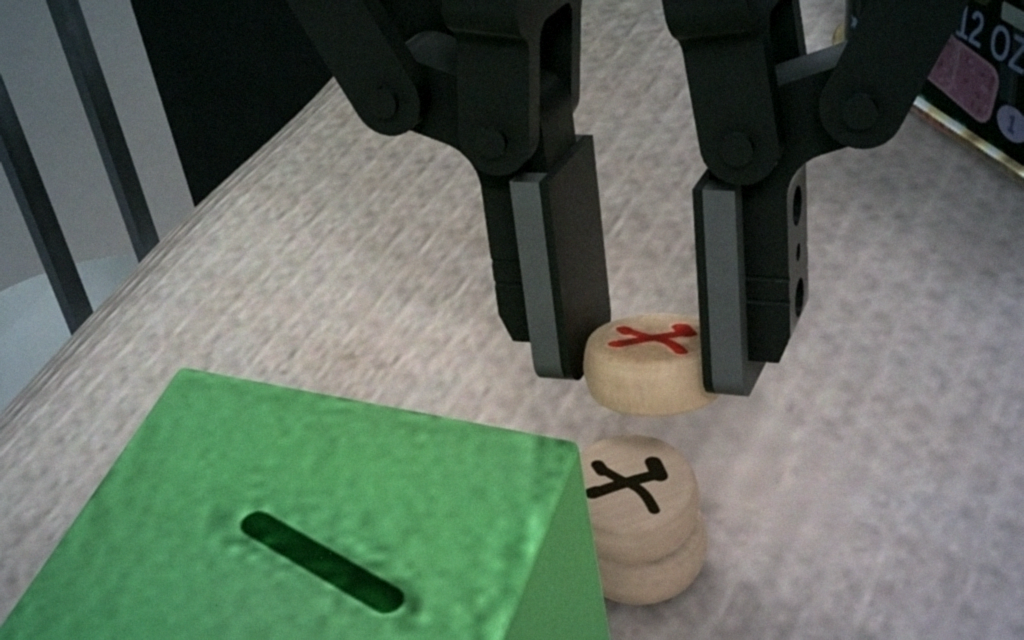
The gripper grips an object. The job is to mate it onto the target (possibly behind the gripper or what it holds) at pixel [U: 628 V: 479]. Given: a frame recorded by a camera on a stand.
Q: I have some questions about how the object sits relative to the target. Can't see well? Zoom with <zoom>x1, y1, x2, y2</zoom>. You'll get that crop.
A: <zoom>430, 280, 790, 640</zoom>
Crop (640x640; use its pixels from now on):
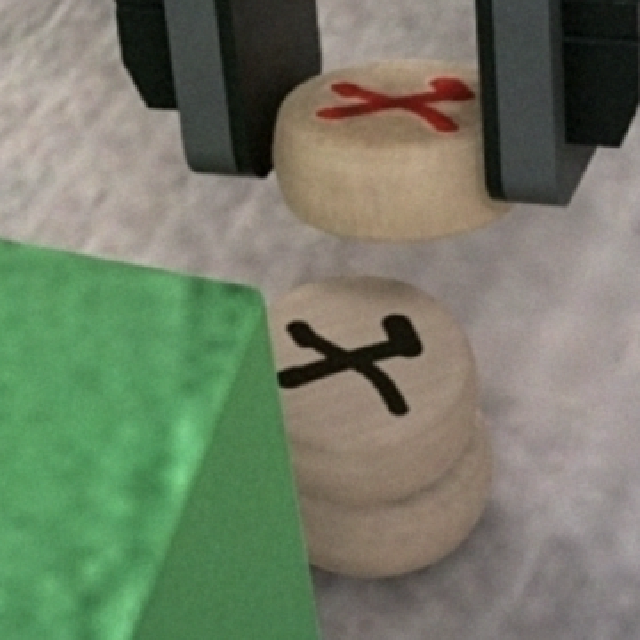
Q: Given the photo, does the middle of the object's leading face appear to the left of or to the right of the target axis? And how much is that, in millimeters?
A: 6.3 mm right
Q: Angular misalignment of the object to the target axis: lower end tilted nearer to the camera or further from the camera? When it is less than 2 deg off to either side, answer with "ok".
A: Nearer
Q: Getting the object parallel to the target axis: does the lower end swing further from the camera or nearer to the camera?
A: Further
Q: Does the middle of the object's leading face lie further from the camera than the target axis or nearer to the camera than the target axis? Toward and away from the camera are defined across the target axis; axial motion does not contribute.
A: Further
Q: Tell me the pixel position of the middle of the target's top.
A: x=352, y=354
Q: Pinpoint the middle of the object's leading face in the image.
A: x=404, y=196
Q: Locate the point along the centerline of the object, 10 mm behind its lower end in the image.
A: x=399, y=100
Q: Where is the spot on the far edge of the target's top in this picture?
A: x=346, y=268
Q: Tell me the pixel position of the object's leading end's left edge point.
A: x=281, y=202
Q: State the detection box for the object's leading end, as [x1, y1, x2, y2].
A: [282, 148, 526, 248]
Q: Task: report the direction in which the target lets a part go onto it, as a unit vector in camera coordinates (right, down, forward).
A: [0.11, 0.74, 0.66]
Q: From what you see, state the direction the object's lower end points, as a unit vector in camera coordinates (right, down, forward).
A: [0.08, 0.93, 0.36]
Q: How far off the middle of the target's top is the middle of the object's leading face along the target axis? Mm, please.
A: 16.1 mm
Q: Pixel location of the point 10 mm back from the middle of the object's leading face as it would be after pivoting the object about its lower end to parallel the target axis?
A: x=398, y=120
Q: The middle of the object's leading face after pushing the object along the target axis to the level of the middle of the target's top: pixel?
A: x=411, y=310
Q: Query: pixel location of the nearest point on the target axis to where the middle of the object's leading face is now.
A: x=341, y=240
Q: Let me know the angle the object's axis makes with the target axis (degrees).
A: 20
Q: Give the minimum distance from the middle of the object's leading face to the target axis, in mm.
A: 8.2
